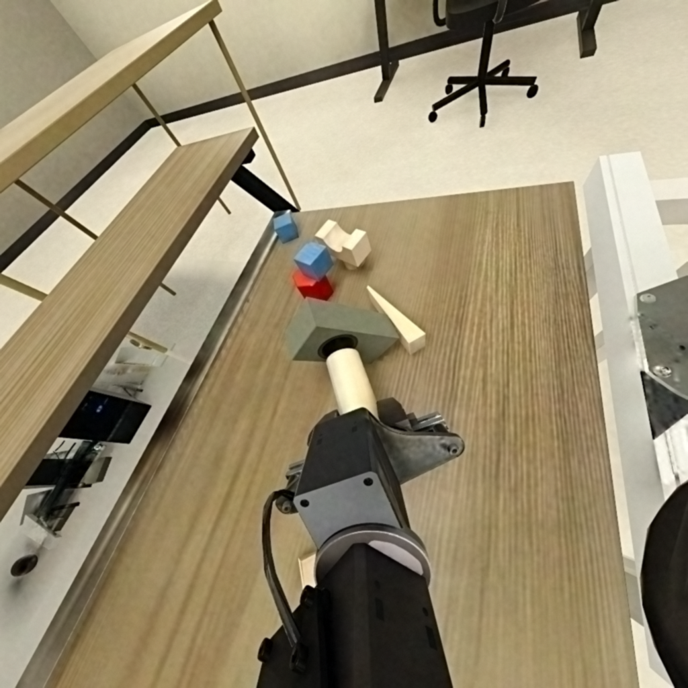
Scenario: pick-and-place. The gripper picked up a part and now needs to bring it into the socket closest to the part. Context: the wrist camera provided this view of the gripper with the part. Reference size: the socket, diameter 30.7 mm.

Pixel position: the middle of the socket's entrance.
[338, 347]
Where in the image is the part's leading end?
[342, 357]
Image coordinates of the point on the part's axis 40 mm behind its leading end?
[355, 399]
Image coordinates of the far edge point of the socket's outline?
[341, 355]
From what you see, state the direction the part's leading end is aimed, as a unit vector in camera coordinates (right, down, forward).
[-0.26, -0.80, 0.54]
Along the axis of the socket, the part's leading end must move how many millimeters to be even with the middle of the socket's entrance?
11 mm
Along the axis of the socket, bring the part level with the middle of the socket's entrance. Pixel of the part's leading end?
[338, 347]
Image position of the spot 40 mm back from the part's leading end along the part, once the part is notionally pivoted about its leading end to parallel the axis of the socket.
[357, 399]
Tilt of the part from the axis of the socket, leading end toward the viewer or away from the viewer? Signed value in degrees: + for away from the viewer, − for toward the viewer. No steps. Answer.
2
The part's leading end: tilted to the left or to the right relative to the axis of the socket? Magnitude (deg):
Right, 2°
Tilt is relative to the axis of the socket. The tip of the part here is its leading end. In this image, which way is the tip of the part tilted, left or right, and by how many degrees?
Right, 2 degrees
